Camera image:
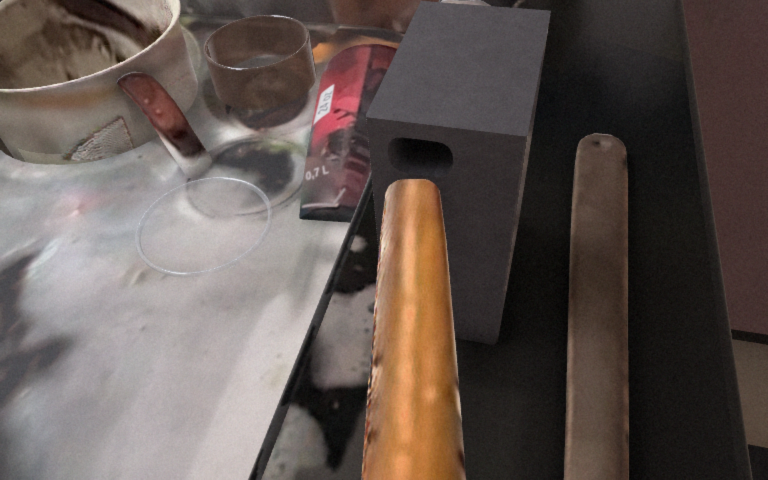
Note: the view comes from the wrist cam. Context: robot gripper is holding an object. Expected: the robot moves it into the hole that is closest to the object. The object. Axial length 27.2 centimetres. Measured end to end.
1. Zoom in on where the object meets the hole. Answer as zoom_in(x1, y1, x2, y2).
zoom_in(210, 60, 540, 390)
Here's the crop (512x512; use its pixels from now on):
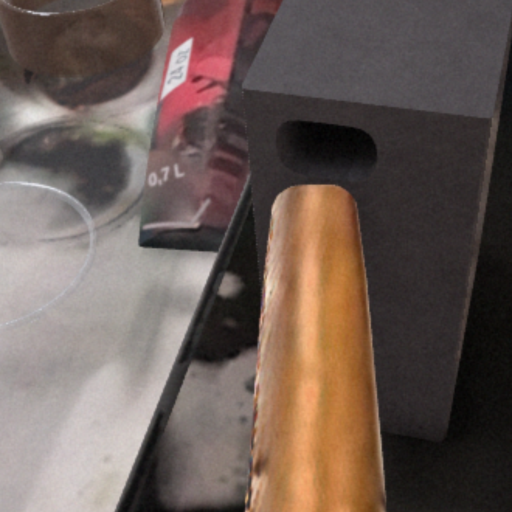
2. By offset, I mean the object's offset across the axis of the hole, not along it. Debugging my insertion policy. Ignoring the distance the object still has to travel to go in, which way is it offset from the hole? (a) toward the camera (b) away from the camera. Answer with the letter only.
a
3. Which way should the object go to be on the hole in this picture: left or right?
left
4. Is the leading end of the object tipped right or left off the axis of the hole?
Left
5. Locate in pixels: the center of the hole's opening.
x=325, y=151
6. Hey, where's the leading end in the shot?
x=314, y=204
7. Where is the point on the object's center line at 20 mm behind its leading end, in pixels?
x=315, y=327
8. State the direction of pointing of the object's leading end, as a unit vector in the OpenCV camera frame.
[0.03, -0.77, 0.64]
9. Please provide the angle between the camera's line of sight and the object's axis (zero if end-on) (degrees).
45
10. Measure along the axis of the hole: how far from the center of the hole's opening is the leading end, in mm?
14 mm
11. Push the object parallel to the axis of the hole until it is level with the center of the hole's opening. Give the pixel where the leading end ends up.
x=338, y=136
